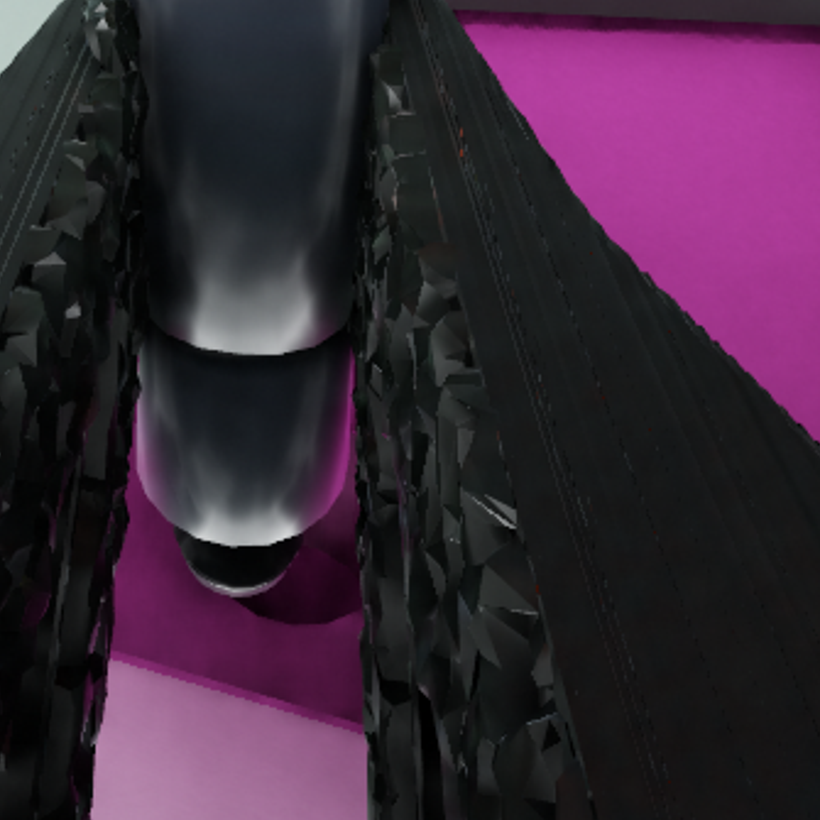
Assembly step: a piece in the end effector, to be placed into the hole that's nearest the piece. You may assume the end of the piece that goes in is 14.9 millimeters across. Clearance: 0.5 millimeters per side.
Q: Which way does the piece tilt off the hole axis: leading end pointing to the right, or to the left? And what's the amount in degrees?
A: Right, 1.3 degrees

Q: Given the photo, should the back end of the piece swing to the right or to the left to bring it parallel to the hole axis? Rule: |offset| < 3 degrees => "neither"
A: neither

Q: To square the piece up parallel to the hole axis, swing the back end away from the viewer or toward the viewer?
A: Toward

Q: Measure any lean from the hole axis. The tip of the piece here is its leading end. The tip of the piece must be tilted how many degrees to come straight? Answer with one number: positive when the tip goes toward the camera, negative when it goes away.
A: -9.1°

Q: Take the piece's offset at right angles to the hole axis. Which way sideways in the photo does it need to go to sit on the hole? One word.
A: right

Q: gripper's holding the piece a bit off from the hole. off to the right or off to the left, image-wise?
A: to the left

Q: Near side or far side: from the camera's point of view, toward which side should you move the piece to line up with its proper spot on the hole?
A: Far side

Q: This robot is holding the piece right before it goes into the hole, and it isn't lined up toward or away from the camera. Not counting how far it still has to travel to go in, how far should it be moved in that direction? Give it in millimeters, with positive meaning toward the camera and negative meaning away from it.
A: -4.5 mm
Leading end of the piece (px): (238, 545)
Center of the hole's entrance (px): (298, 512)
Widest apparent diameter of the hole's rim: 215 px
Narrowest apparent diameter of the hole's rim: 203 px
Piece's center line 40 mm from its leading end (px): (255, 60)
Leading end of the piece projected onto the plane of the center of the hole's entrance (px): (237, 568)
